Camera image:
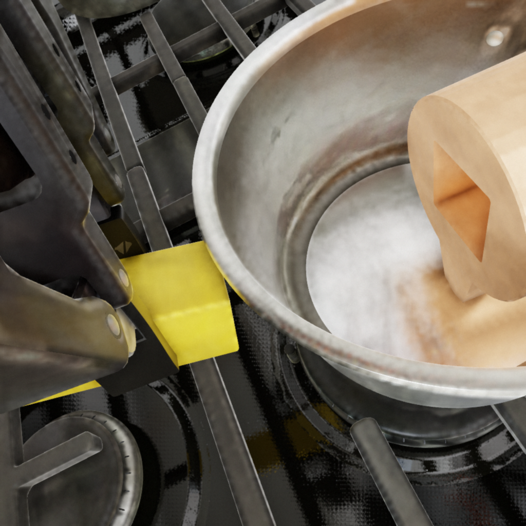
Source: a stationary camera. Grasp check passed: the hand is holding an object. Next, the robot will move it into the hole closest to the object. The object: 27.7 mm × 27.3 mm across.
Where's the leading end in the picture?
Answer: (226, 294)
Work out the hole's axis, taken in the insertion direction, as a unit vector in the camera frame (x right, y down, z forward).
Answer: [0.92, -0.39, -0.06]
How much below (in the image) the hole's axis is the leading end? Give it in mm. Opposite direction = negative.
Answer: -2.0
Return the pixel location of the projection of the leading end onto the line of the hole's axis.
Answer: (229, 300)
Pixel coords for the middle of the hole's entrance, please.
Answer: (458, 202)
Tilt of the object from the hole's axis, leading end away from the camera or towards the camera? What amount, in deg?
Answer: away, 11 degrees
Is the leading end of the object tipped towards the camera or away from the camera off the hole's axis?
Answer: away
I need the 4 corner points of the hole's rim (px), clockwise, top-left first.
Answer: (433, 138), (491, 200), (481, 264), (433, 204)
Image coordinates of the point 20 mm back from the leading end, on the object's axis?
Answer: (165, 309)
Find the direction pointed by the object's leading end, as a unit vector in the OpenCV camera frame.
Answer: [0.97, -0.23, 0.12]
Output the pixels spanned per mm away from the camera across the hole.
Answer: 1.2
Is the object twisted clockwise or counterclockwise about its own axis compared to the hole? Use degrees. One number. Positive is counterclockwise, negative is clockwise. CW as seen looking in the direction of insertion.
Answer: 2
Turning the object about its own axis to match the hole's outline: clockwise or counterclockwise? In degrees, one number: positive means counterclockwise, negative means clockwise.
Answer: -2
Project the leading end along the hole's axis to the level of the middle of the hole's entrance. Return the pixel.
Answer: (455, 196)
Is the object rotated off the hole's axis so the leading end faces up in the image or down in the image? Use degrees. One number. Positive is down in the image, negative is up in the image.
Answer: 10
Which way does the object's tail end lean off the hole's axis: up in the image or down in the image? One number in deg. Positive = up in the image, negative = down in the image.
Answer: 10
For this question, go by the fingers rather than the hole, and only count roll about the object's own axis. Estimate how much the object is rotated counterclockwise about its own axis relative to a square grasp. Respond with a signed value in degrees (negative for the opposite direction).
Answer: -2
